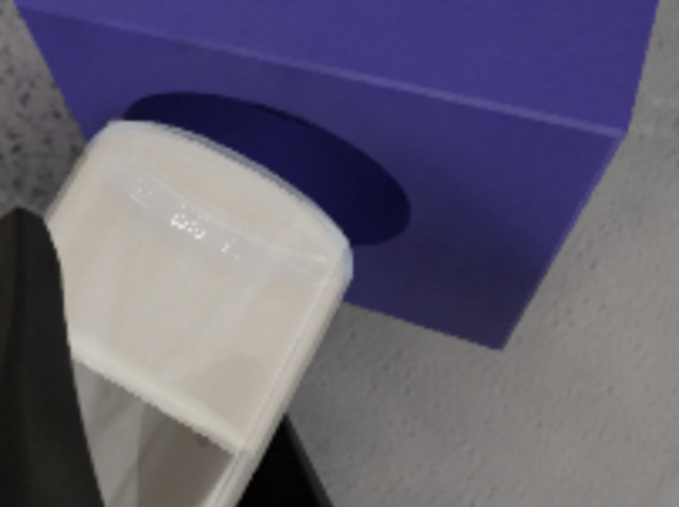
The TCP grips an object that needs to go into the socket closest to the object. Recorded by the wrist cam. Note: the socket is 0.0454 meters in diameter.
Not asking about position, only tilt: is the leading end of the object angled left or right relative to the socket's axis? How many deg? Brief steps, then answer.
Leading end at [230, 185]
30 mm back along its center line: [134, 359]
If it were straight, that would be at [158, 368]
The difference has a component of 26.2 px left
At about 7.02 px/mm, that's 26.2 / 7.02 = 3.7 mm
Its back end leans asin(3.7 / 30) = 7° that way, so its leading end points right
So: right, 7°

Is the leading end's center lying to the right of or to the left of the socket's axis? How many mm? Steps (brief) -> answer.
Leading end at [230, 185], socket at [257, 176]
Gap along the axis ≈ 2.8 mm
Pushed straight in, it lands at [236, 169]
Its miss has a component of 22.0 px left
Scale that way ≈ 6.64 px/mm
Offset = 22.0 / 6.64 = 3.3 mm
So: left, 3.3 mm

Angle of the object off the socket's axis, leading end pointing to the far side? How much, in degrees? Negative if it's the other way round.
-7
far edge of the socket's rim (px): [238, 222]
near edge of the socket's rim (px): [285, 112]
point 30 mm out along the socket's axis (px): [187, 358]
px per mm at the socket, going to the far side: 2.6
